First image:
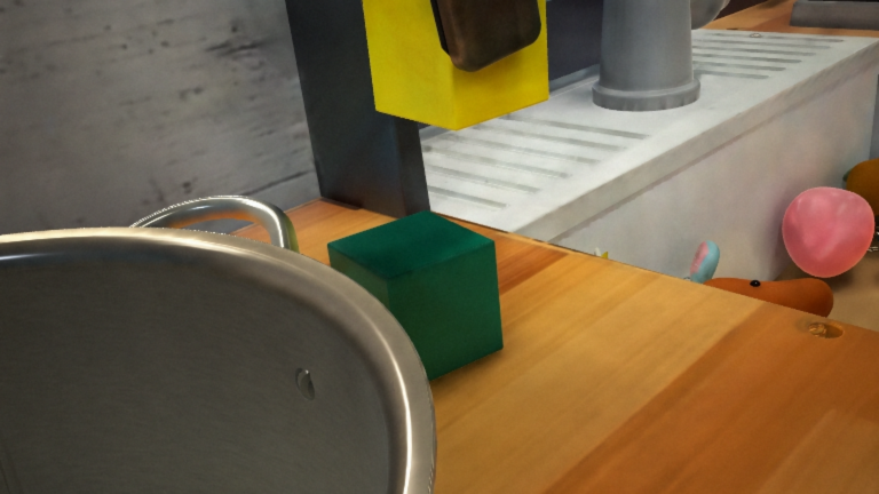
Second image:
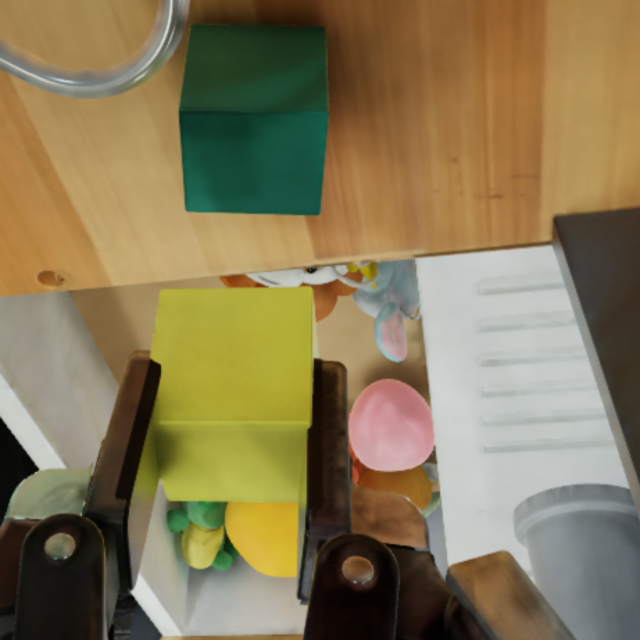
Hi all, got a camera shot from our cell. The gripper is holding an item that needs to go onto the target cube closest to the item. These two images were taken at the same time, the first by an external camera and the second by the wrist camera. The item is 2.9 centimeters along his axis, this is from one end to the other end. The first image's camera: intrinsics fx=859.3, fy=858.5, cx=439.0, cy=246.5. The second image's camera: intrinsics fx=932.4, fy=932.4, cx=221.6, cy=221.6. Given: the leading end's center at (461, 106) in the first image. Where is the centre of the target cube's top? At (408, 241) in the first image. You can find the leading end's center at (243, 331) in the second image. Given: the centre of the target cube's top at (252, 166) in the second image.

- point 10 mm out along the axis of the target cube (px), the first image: (403, 201)
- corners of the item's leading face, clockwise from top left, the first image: (374, 111), (466, 84), (550, 100), (456, 132)
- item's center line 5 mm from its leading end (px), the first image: (459, 84)
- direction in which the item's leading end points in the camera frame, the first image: [0.09, 0.91, 0.41]
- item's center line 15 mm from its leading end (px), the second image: (238, 396)
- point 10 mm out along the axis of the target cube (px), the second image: (250, 201)
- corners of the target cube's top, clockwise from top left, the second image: (177, 109), (330, 113), (320, 217), (184, 213)
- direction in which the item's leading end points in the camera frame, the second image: [0.08, -0.73, 0.67]
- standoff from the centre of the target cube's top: 28.6 mm
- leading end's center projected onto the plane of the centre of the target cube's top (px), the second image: (249, 225)
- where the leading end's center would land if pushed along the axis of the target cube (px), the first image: (472, 220)
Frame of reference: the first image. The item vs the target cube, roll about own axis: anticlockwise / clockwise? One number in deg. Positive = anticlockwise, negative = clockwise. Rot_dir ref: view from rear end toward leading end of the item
6
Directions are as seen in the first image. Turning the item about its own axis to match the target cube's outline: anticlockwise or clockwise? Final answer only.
clockwise
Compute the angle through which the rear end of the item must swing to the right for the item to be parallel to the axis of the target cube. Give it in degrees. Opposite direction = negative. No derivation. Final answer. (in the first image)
-1
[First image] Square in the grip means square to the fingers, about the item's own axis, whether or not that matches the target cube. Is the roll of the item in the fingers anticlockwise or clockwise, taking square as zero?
anticlockwise
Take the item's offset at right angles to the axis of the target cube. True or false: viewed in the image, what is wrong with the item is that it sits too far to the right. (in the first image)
True
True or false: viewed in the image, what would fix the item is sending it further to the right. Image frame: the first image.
False
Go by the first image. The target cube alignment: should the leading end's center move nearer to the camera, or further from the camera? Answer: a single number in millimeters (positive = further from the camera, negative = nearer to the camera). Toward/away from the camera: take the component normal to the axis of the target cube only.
-8.8
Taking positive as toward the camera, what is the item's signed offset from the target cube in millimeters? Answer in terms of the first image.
-8.8 mm
